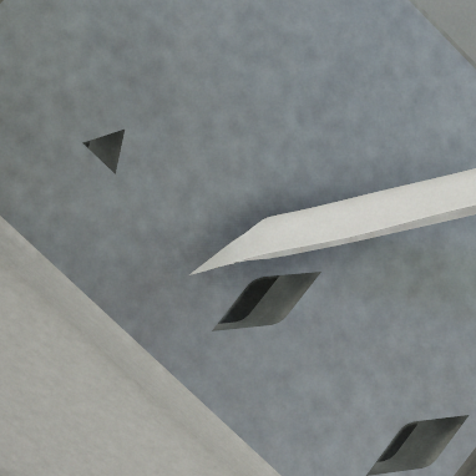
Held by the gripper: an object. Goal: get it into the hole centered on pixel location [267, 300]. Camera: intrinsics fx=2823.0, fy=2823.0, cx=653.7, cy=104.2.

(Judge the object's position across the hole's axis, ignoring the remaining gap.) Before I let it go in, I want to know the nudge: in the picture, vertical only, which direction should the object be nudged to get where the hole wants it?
Down
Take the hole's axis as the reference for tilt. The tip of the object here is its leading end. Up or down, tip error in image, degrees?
Down 8°
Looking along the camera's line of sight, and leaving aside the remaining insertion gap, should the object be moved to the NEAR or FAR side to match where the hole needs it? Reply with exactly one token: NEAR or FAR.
FAR
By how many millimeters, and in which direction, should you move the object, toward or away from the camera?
8 mm away from the camera
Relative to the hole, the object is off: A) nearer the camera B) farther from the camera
A
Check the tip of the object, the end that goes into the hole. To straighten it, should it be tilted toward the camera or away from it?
Away from it
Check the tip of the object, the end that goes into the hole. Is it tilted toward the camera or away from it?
Toward the camera
